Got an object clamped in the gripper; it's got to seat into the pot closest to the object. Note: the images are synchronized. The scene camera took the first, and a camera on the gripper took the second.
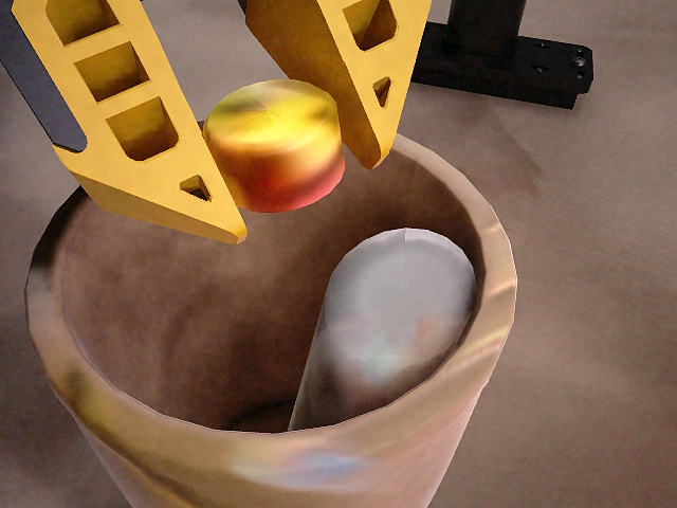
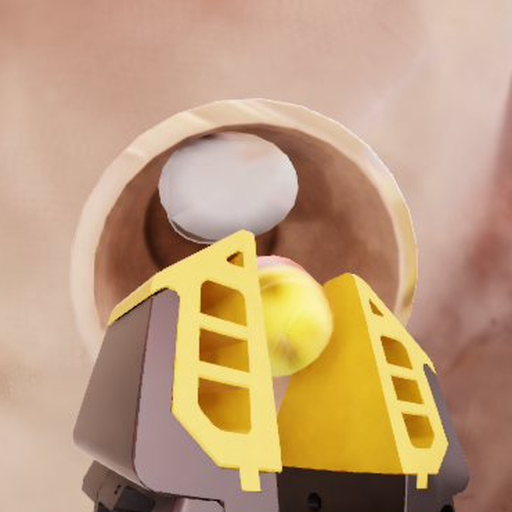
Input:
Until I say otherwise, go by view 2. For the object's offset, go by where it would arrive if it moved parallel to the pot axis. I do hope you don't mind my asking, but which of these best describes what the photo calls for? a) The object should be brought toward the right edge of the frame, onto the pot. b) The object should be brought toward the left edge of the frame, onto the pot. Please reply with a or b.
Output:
a
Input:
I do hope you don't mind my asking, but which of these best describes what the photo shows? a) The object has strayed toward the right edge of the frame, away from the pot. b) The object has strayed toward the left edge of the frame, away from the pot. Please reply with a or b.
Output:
b
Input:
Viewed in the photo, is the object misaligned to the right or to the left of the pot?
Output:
Left
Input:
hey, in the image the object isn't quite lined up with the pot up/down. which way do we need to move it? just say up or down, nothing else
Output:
down
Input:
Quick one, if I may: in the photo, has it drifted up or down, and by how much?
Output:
Up, 1.2 mm
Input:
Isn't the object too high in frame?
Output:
Yes
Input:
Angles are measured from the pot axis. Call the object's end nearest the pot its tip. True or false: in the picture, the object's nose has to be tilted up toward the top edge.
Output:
False
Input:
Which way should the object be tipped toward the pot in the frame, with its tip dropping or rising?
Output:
dropping
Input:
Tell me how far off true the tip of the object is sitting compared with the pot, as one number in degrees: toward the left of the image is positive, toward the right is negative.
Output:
4°
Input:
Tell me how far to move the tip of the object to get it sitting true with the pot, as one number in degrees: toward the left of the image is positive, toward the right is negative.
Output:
-4°
